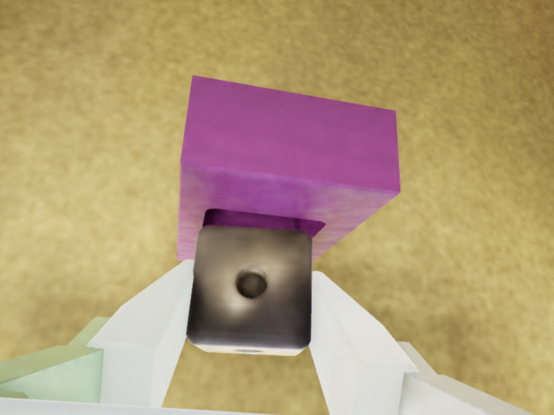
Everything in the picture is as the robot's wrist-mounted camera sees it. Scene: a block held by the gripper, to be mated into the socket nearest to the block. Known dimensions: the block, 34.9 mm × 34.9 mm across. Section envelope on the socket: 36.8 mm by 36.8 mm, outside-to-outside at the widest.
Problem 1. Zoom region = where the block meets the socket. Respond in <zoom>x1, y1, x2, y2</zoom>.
<zoom>150, 160, 400, 410</zoom>
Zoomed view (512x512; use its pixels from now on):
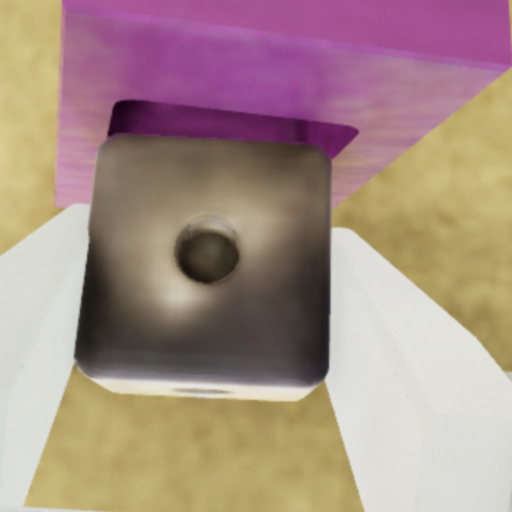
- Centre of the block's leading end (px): [216, 167]
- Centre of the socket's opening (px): [220, 149]
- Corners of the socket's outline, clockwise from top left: [115, 96], [365, 127], [301, 189], [100, 168]
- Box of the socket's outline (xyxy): [100, 96, 365, 189]
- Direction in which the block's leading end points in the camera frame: [0.04, -0.93, 0.37]
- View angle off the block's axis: 73°
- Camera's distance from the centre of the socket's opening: 14.7 cm
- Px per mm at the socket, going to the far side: 1.9
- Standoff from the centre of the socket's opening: 2.5 mm
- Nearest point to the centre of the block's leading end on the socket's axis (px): [219, 164]

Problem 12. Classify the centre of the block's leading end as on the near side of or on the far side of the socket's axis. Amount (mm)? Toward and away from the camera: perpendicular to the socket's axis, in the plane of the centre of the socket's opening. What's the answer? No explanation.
1.9 mm to the far side

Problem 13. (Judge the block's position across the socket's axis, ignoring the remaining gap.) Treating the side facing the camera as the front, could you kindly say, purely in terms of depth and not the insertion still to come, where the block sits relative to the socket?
Behind it

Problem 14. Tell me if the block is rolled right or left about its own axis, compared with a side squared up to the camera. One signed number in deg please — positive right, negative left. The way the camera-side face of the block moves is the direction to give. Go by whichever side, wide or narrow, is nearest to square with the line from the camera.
-2

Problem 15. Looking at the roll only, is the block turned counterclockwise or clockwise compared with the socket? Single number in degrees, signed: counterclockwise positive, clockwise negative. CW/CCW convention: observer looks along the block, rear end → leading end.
+11

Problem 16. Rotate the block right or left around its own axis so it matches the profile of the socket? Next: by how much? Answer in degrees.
11° right

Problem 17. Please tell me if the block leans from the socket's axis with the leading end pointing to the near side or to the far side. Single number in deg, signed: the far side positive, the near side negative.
+1

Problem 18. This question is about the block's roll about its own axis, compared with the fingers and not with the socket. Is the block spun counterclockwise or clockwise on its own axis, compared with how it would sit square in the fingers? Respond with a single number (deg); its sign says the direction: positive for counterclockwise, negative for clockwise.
+4
